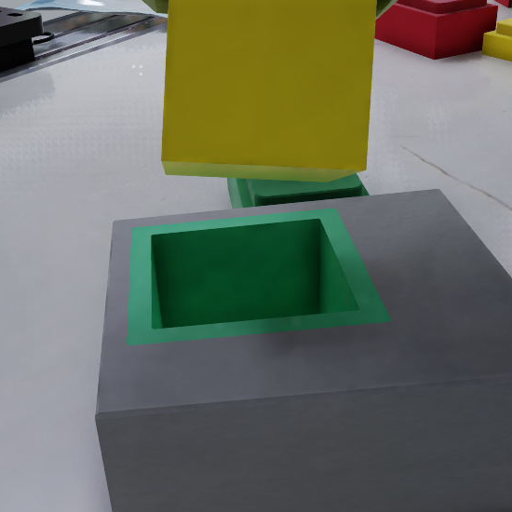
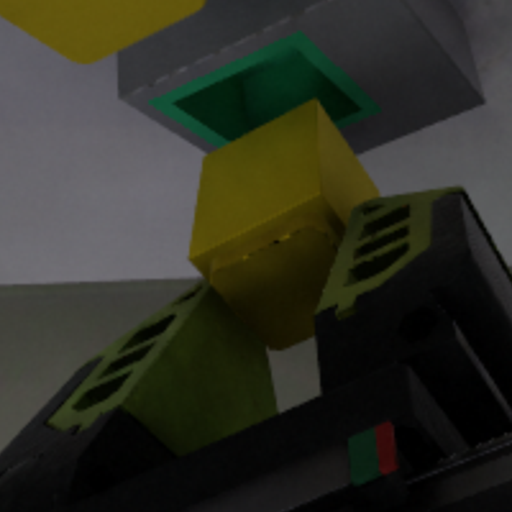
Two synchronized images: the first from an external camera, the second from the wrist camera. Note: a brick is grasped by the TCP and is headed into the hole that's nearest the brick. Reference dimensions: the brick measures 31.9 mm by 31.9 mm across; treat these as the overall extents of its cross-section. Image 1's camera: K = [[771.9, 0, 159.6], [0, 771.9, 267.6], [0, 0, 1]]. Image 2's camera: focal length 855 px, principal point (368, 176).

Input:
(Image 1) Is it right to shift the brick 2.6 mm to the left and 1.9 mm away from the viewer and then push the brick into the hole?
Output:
No. Tilt the brick's rear end 5.9° to the left and 27.3° toward the viewer, pivoting on its leading end. Then make that move, and slide it straight in.
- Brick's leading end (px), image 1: (253, 172)
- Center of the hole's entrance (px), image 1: (244, 268)
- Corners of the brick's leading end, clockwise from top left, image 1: (160, 160), (367, 170), (327, 182), (165, 174)
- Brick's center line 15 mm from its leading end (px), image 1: (258, 86)
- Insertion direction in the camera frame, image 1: [0.10, 0.86, 0.49]
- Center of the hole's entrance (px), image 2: (270, 106)
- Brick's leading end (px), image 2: (293, 174)
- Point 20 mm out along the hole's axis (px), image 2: (280, 174)
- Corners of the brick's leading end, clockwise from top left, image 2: (202, 156), (315, 97), (380, 191), (273, 244)
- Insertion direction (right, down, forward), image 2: [-0.17, -0.87, 0.46]
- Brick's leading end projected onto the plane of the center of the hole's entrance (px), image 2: (283, 106)
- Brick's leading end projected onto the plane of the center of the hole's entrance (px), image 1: (258, 272)

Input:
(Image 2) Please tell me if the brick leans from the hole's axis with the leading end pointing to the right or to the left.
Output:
Right

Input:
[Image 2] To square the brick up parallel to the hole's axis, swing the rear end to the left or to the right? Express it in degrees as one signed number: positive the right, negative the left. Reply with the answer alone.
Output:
4.6
